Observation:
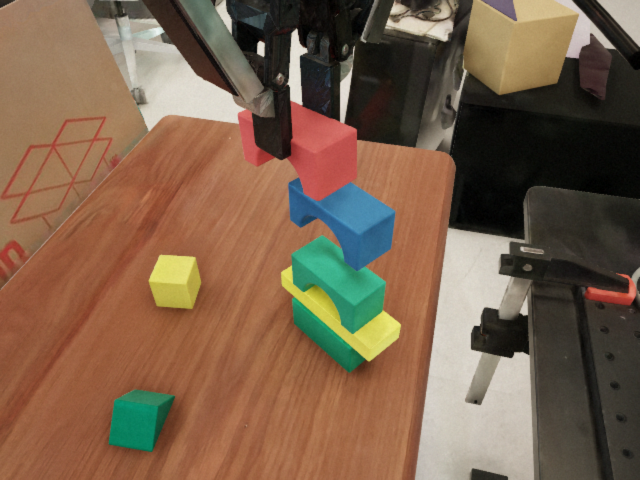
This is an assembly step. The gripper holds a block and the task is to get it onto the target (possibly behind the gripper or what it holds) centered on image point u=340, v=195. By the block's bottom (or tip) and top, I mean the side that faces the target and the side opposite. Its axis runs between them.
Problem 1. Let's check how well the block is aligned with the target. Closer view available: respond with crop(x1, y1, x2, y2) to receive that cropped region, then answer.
crop(110, 20, 390, 300)
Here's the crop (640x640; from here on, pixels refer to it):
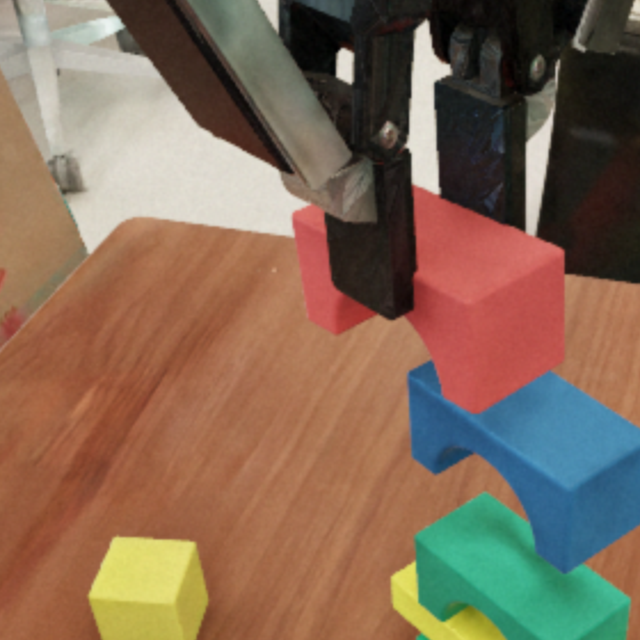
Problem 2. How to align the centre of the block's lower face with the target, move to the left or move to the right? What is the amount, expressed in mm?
23 mm right
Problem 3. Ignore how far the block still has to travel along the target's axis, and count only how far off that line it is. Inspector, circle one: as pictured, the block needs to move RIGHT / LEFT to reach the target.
Right
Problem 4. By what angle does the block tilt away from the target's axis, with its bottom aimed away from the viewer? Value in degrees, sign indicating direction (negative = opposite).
-3
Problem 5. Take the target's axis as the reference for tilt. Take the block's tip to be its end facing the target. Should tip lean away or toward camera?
away
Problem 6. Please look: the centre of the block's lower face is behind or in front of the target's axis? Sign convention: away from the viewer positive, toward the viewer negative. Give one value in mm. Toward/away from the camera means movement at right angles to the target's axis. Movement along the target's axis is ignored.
1
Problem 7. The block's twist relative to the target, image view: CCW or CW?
CCW
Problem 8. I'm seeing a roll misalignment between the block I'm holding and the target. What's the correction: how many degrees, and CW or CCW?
3° CW
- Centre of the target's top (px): (526, 402)
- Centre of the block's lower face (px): (432, 341)
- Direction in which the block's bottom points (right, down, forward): [0.04, 0.76, 0.65]
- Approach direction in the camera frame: [0.00, 0.73, 0.68]
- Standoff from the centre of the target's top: 18 mm
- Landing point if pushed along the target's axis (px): (434, 399)
